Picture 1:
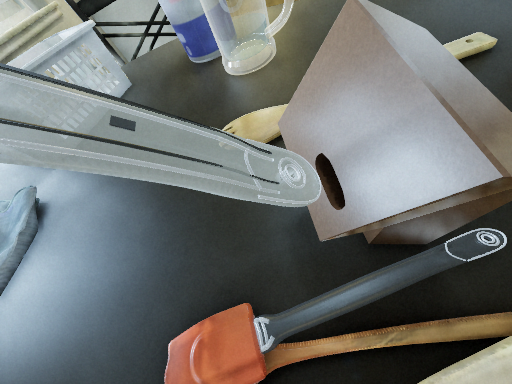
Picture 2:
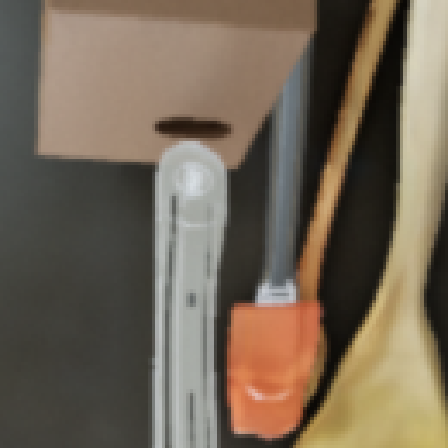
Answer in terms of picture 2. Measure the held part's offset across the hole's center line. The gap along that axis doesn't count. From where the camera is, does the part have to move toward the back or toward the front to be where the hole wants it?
front
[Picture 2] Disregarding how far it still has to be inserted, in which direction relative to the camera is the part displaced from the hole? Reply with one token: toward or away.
away
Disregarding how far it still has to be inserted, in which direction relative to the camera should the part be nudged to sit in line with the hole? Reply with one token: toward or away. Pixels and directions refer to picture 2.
toward
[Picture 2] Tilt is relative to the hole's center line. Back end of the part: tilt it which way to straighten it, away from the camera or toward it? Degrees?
Away from the camera, 14°
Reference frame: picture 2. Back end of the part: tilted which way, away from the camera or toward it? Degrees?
Toward the camera, 14°
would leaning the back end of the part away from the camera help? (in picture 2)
yes
